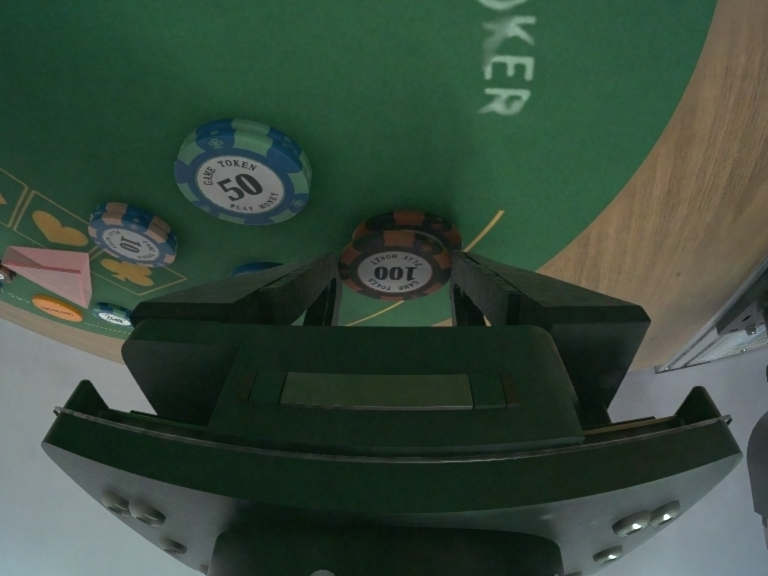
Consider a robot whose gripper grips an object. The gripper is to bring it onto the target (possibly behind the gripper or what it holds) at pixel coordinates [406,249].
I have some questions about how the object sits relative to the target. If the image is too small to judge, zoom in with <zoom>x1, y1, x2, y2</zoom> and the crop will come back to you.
<zoom>280, 160, 520, 400</zoom>
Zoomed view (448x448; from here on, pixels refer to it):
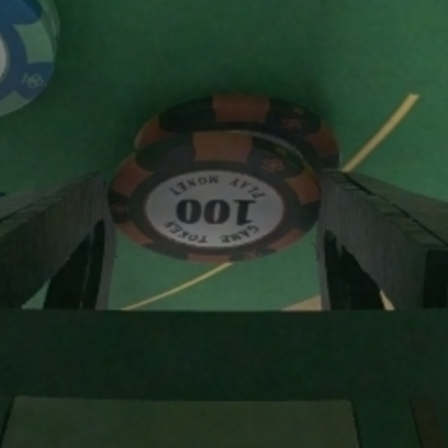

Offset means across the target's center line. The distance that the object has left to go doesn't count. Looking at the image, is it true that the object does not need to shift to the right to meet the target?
No

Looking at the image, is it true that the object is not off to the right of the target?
Yes
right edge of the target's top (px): [340, 169]
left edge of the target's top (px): [132, 167]
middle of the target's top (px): [237, 167]

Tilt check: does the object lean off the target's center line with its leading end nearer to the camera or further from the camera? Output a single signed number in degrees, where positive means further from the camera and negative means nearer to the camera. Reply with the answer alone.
7

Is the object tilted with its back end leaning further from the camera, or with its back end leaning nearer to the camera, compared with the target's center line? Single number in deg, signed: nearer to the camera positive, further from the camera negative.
7
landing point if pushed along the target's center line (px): [215, 167]
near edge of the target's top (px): [238, 106]
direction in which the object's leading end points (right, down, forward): [0.02, -0.86, 0.52]
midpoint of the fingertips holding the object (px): [214, 199]
